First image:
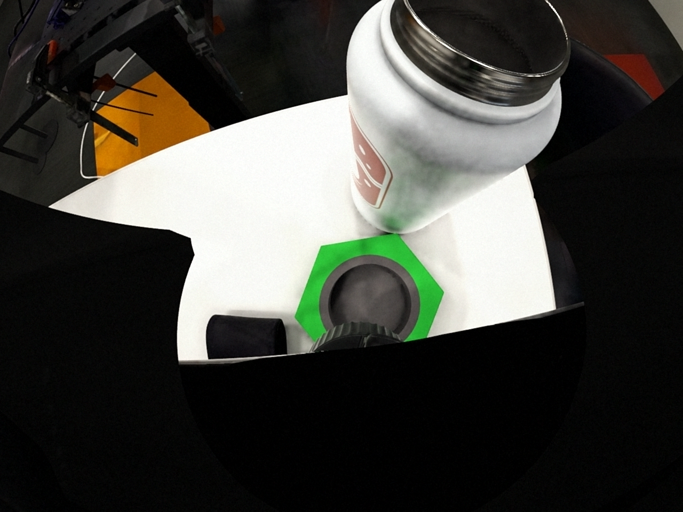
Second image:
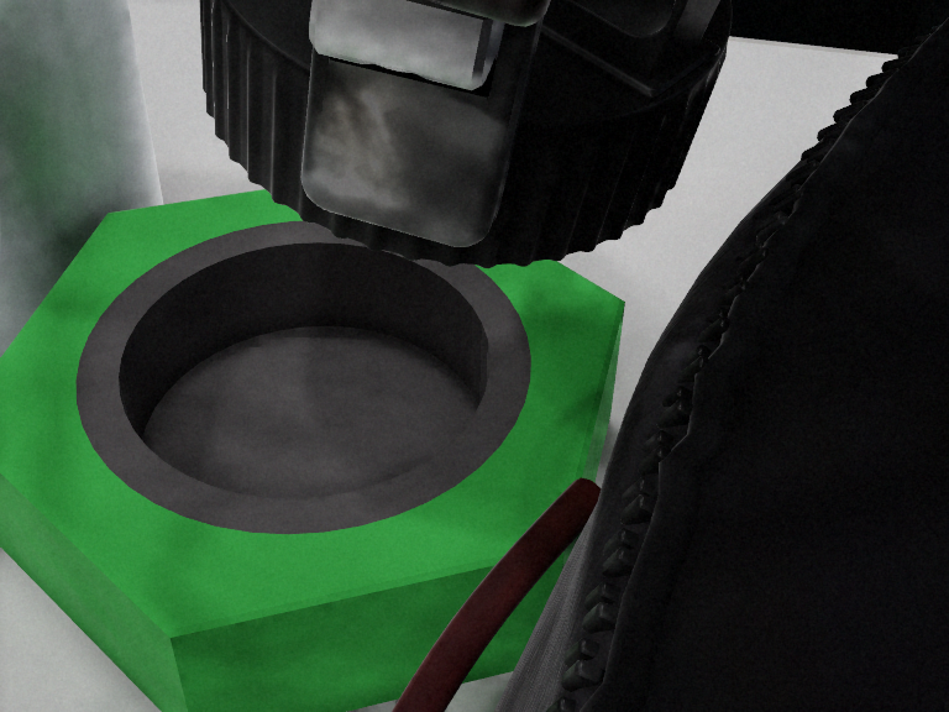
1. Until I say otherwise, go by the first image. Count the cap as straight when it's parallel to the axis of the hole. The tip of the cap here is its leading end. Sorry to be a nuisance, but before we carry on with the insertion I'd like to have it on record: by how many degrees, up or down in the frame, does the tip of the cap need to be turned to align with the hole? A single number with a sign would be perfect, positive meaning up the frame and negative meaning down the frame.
-9°
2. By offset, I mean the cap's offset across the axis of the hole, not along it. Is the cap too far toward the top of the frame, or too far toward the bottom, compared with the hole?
Too far toward the bottom
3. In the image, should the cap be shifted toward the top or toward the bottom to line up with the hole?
Toward the top
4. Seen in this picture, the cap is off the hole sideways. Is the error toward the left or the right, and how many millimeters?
Toward the left, 9 mm
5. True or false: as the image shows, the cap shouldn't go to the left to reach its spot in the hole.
True
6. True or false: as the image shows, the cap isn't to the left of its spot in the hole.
False
